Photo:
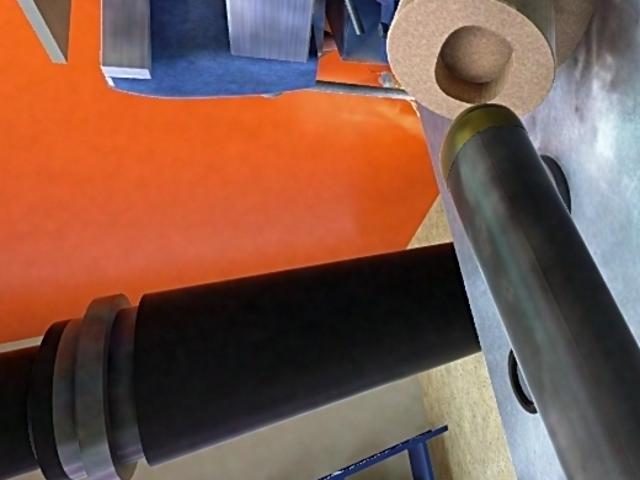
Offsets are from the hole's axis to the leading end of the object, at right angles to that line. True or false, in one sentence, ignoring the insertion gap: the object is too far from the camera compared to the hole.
True, it is too far from the camera.
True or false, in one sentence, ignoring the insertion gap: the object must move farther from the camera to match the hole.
False, it must not move farther from the camera.
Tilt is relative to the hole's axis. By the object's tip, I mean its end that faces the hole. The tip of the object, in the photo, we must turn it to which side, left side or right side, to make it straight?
right
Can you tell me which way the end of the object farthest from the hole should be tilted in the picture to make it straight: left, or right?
Left
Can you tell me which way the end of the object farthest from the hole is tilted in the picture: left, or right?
Right
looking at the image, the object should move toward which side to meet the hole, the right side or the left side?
the left side
